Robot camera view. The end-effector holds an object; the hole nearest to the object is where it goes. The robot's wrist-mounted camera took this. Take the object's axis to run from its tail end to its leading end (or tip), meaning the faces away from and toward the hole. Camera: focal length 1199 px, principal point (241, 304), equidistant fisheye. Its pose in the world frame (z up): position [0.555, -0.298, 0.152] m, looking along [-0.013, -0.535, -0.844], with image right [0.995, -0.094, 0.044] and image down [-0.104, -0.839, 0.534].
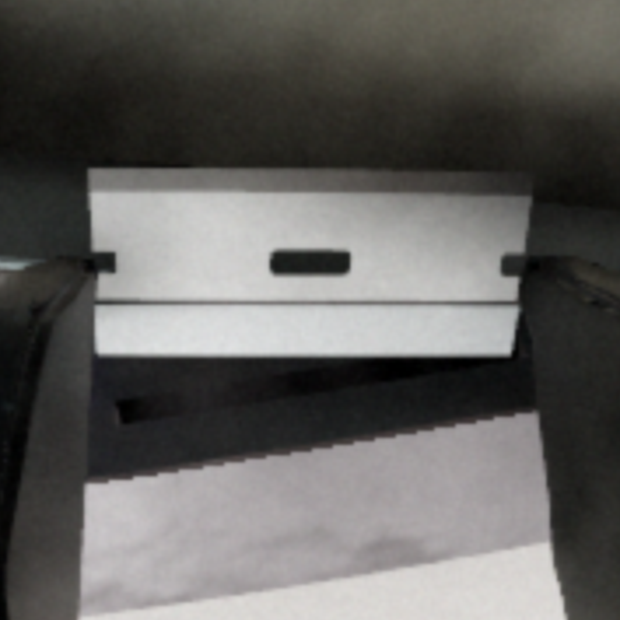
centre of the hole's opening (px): (319, 380)
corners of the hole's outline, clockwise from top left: (115, 400), (517, 334), (528, 357), (114, 425)
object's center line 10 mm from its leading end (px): (310, 263)
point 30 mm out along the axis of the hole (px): (278, 107)
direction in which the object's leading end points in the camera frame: [-0.01, 0.84, 0.55]
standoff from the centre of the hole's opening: 7.1 mm
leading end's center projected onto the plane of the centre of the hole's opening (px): (314, 413)
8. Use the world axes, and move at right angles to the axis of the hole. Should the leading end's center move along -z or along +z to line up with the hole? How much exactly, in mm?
5.3 mm -z
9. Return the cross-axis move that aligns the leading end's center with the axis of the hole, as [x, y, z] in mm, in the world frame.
[1.0, 0.1, -5.3]
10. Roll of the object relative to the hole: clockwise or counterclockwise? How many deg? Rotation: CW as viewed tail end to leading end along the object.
3° clockwise
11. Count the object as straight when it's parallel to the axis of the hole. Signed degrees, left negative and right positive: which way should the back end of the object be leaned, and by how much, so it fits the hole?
-9°
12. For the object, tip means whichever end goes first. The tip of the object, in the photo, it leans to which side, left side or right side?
left
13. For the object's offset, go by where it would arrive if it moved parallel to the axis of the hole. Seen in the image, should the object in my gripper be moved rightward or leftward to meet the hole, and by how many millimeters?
Rightward, 1.0 mm
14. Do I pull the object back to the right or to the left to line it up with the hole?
right
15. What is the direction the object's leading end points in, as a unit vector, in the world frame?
[-0.10, -0.99, -0.01]
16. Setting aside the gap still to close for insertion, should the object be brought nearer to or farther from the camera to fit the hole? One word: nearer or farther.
farther
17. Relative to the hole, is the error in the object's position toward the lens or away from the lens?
Toward the lens
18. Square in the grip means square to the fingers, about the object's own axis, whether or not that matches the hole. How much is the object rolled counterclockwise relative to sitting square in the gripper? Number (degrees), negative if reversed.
0
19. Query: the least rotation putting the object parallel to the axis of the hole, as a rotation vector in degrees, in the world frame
[-1, 0, 9]
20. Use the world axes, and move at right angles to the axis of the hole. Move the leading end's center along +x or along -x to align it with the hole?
+x
